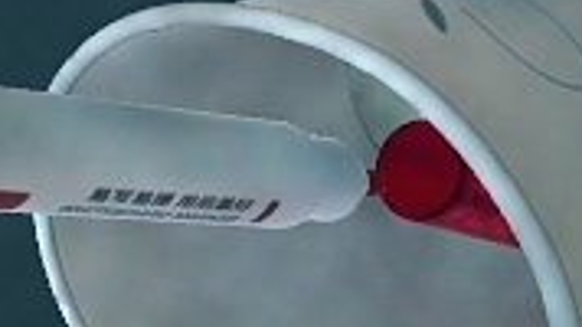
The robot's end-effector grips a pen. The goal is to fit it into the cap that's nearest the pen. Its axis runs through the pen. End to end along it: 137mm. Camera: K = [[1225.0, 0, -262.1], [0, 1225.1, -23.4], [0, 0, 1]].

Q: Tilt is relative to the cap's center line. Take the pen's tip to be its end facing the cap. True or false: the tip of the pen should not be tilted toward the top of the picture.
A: True
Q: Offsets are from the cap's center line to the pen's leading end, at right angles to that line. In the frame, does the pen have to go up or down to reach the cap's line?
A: It has to go up in the frame.
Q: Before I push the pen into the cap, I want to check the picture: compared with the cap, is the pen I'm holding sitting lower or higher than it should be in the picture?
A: lower
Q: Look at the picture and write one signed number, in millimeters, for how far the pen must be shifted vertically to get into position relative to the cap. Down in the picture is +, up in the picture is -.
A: -3.6 mm
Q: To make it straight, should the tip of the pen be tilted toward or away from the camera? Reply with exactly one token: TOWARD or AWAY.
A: TOWARD
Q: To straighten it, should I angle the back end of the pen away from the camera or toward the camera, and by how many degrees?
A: Away from the camera, 12 degrees
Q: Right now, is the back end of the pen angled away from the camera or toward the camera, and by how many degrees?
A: Toward the camera, 12 degrees
